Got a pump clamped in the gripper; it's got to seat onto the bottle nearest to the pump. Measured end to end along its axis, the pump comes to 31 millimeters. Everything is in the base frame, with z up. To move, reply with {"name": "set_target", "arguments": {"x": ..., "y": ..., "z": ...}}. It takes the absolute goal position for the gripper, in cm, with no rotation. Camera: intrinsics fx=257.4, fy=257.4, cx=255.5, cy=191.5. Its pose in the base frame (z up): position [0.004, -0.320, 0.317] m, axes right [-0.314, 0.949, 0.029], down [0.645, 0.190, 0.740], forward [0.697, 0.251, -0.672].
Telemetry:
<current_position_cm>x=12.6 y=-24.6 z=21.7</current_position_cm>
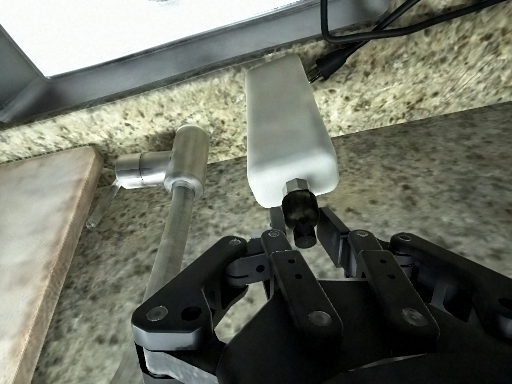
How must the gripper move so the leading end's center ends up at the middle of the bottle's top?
{"name": "set_target", "arguments": {"x": 12.9, "y": -24.5, "z": 21.0}}
